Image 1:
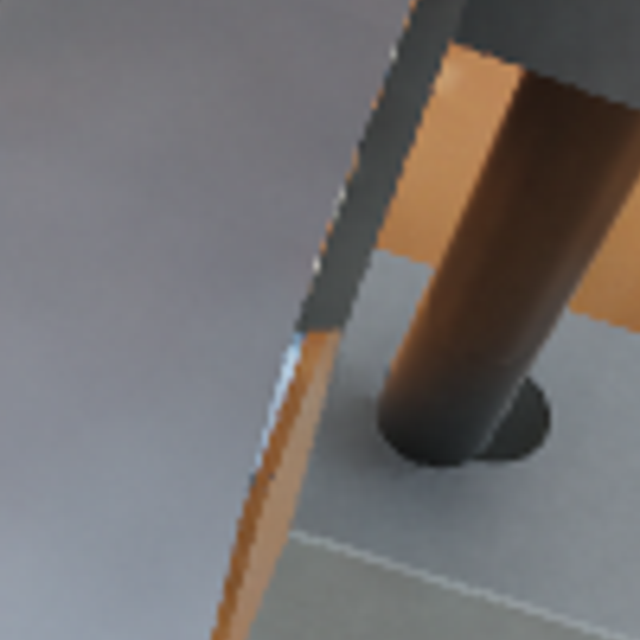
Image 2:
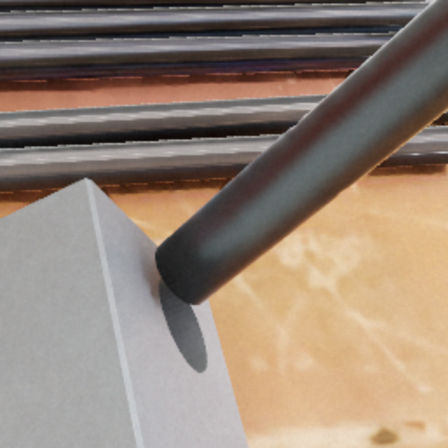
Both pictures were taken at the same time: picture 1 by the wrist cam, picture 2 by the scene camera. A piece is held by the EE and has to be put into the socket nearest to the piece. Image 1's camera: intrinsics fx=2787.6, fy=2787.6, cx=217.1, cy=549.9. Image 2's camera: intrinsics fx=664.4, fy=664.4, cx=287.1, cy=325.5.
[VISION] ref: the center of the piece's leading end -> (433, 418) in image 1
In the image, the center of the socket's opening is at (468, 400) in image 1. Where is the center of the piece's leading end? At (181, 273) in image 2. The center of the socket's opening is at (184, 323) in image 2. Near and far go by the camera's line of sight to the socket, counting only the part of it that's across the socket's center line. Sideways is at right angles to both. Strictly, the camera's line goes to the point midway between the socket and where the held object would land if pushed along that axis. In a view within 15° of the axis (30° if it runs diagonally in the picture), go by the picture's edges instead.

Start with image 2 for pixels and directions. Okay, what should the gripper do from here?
Tilt the piece's back end 13° down in the image and 18° away from the camera, pivoting on its leading end. Shift the piece 7.3 mm down in the image and 4.9 mm away from the camera. Then slide it straight in.
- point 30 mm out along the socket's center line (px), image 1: (564, 187)
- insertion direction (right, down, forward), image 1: [-0.23, 0.61, 0.76]
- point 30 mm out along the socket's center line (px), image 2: (356, 250)
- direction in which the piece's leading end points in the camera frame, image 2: [-0.73, 0.51, 0.46]
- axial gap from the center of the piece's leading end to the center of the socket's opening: 4.4 mm
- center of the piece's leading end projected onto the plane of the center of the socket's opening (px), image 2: (156, 284)
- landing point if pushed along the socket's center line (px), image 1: (421, 446)
